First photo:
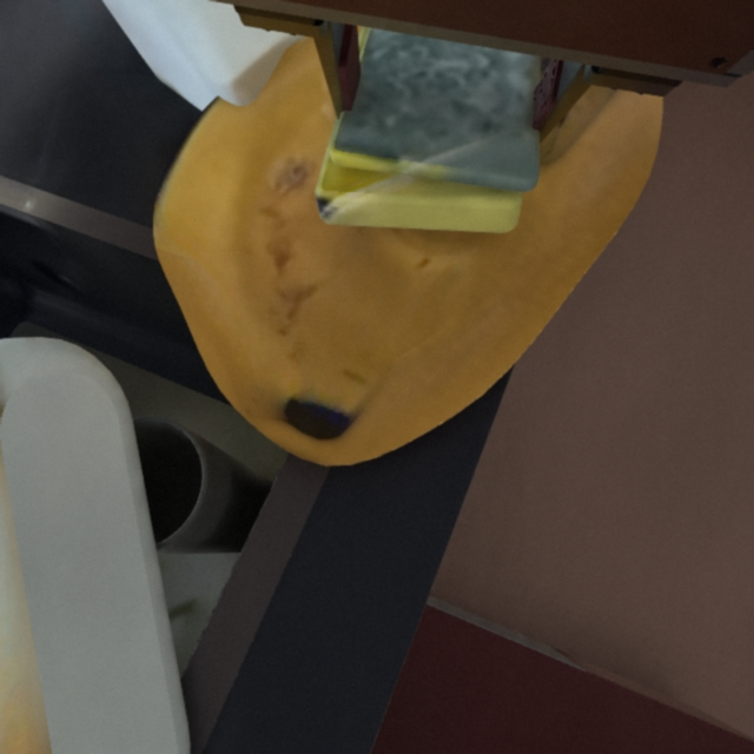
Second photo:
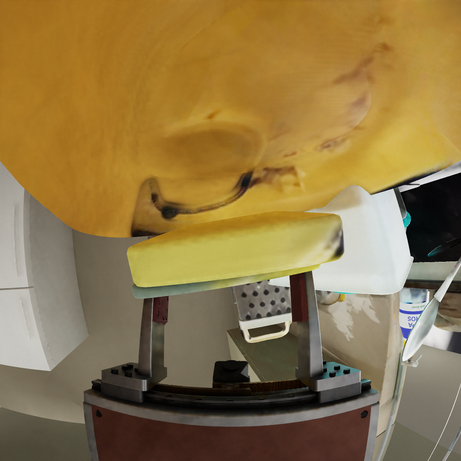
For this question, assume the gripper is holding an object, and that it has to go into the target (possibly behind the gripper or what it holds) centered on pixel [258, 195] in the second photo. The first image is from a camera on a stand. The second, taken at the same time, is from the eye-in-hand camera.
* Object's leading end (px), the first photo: [431, 134]
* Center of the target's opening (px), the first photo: [393, 173]
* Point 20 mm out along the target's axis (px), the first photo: [391, 143]
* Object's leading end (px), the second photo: [231, 221]
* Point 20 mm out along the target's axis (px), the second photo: [264, 232]
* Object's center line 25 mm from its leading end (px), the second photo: [237, 262]
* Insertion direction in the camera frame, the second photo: [-0.15, -0.99, 0.08]
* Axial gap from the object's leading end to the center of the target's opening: 10 mm
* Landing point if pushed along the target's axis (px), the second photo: [228, 204]
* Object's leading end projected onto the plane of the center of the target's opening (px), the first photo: [431, 149]
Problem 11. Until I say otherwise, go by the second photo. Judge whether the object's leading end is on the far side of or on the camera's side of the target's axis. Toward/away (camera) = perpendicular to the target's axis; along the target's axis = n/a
Far side
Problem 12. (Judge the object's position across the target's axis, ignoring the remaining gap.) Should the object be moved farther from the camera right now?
No
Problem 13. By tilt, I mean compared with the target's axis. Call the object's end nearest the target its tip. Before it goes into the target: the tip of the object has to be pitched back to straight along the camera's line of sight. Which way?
Away from the lens
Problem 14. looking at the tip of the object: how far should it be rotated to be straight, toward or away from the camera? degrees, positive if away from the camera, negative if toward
+10°
